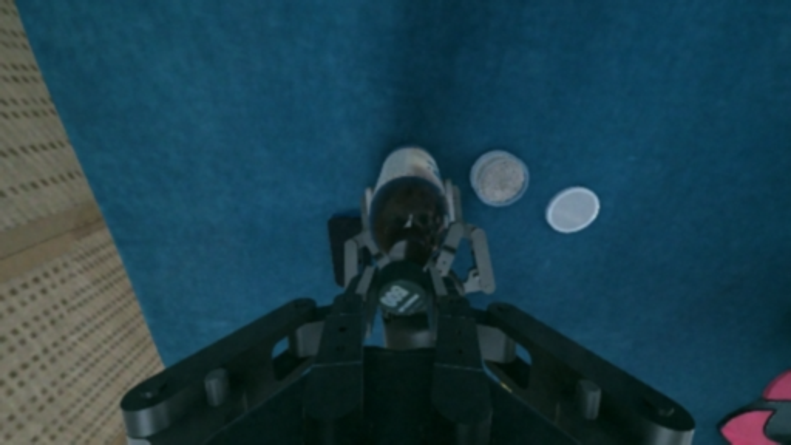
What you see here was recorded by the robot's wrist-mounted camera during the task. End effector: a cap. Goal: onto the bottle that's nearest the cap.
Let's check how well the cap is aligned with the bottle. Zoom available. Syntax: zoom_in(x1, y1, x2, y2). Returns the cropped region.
zoom_in(340, 180, 500, 340)
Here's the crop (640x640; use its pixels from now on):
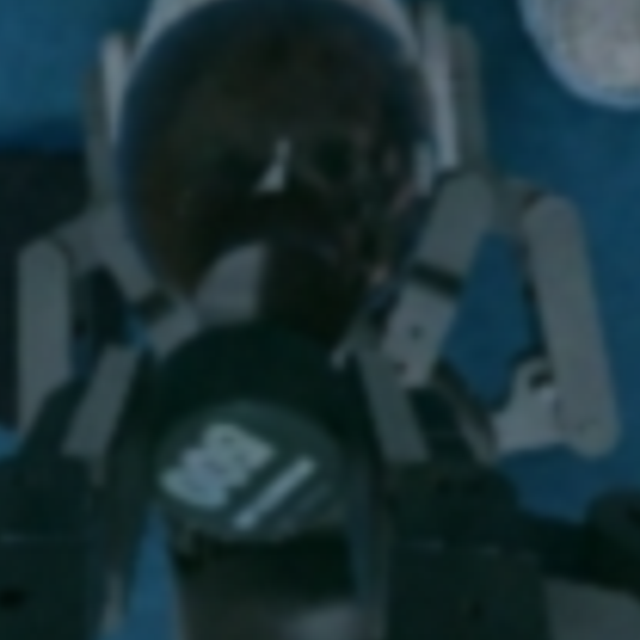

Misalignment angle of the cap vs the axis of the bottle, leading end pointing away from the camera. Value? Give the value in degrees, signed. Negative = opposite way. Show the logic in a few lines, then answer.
Leading end at (248,393)
10 mm back along its center line: (247,445)
If it were straight, that would be at (246,438)
The difference has a component of 7.2 px away from the camera
At about 5.68 px/mm, that's 7.2 / 5.68 = 1.3 mm
Its rear end leans asin(1.3 / 10) = 7° that way, so its leading end points toward the camera
Answer: -7

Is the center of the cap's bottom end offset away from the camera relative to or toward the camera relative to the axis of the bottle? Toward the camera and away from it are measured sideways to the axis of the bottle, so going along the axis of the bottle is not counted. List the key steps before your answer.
Leading end at (248,393), bottle at (273,311)
Gap along the axis ≈ 9.6 mm
Pushed straight on, it lands at (250,355)
Its miss has a component of 44.1 px away from the camera
Scale that way ≈ 5.44 px/mm
Offset = 44.1 / 5.44 = 8.1 mm
Answer: away

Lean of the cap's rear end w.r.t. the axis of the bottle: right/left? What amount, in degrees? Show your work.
Leading end at (248,393)
10 mm back along its center line: (247,445)
If it were straight, that would be at (246,438)
The difference has a component of 1.2 px right
At about 7.2 px/mm, that's 1.2 / 7.2 = 0.2 mm
Its rear end leans asin(0.2 / 10) = 1° that way, so its leading end points left
Answer: right, 1 degree
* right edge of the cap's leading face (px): (344,396)
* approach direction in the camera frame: [0.05, -0.44, 0.90]
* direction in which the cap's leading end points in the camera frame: [0.04, -0.55, 0.83]
